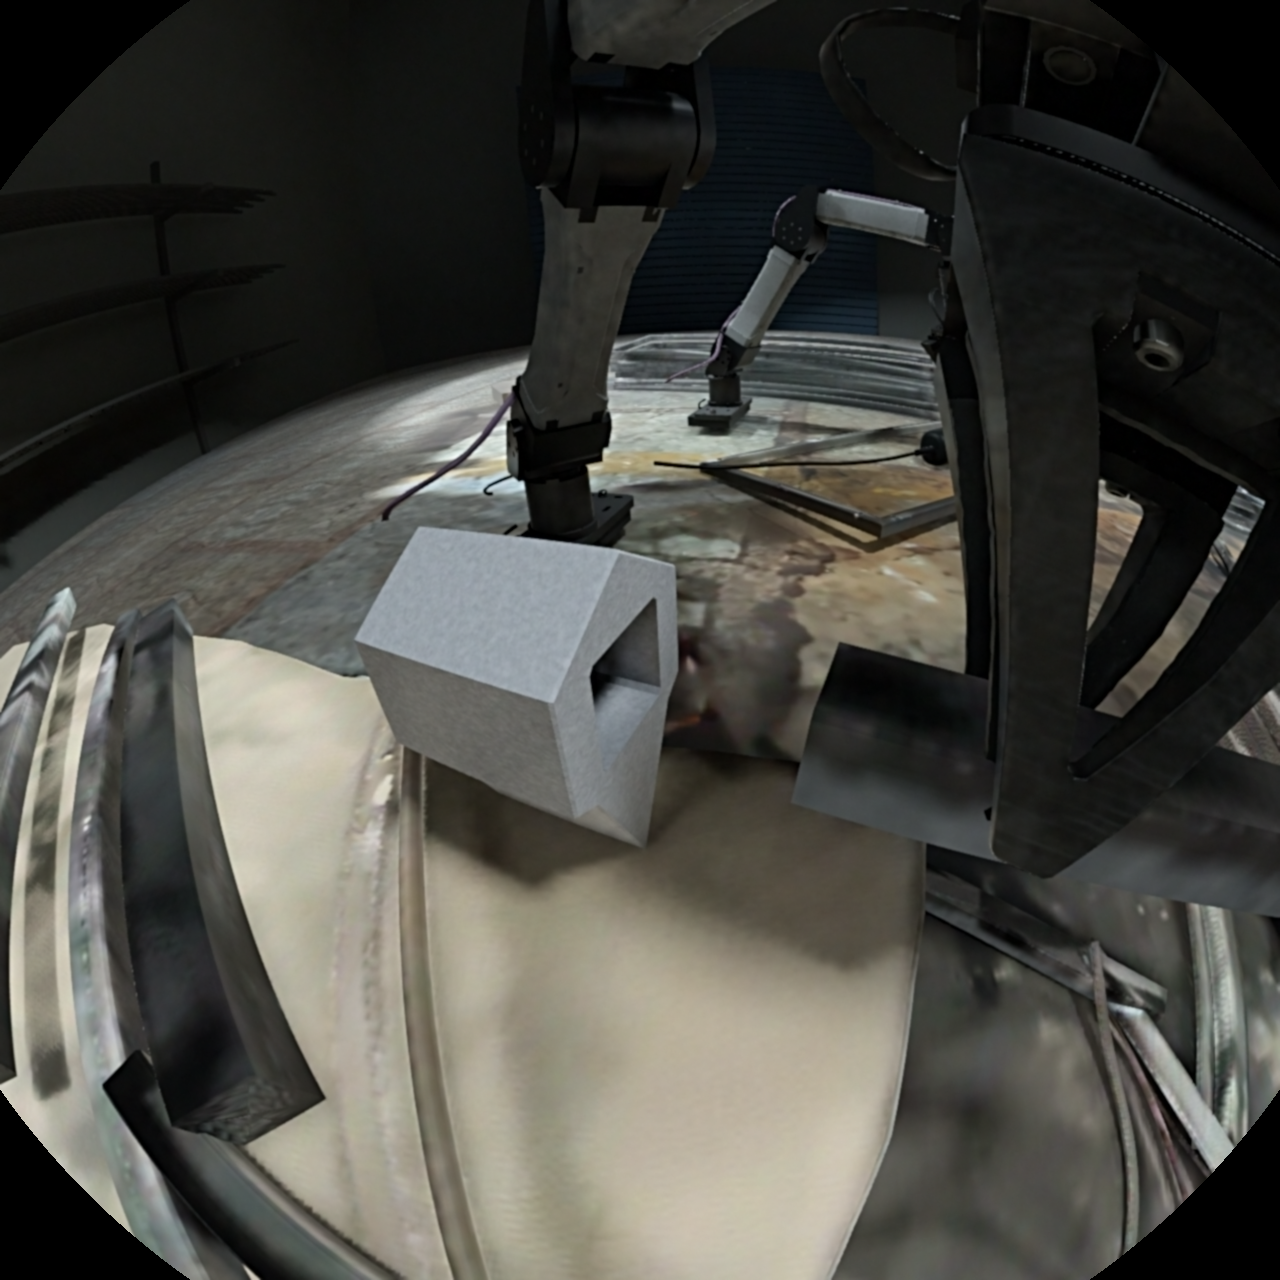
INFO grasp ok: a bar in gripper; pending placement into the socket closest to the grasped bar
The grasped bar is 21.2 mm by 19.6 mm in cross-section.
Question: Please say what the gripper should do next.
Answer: Tilt the bar's tail end 3° toward the top of the picture, pivoting on its leading end. Move the bar 0.9 mm toward the bottom of the picture and 6.9 mm nearer to the camera. Then push it straight in.
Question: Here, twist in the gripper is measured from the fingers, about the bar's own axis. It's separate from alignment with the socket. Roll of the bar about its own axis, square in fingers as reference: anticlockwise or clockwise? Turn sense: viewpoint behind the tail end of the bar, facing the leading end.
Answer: Anticlockwise
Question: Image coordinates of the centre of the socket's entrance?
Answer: (630, 683)
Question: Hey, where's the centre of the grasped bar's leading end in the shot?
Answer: (817, 721)
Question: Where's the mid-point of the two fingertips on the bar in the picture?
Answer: (1007, 801)
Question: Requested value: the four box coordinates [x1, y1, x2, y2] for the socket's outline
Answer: [588, 593, 661, 775]
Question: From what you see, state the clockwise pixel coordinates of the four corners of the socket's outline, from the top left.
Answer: (656, 593), (661, 692), (604, 775), (588, 670)
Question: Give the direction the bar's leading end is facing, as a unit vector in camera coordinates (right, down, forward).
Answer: [-0.88, -0.24, 0.41]
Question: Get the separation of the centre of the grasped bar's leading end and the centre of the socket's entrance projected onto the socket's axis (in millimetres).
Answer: 30.5 mm
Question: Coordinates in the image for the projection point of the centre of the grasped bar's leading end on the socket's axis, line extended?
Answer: (813, 726)
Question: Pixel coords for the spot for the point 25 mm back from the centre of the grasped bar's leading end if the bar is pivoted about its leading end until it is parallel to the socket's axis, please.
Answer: (962, 753)
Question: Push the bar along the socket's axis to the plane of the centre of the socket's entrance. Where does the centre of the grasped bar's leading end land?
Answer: (646, 681)
